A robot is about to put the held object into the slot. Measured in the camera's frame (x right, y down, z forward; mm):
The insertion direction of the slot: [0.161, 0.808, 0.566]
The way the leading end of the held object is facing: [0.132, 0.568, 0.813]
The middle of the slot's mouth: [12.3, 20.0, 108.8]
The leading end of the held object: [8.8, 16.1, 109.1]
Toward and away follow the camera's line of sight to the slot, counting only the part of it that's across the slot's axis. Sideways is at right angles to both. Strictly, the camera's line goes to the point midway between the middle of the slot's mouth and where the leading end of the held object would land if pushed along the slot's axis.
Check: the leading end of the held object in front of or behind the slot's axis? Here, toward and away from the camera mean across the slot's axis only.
behind
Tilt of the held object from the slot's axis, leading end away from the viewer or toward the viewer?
away
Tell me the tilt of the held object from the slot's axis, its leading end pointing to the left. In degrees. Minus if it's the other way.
1
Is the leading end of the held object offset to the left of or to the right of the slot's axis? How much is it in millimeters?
2.9 mm left
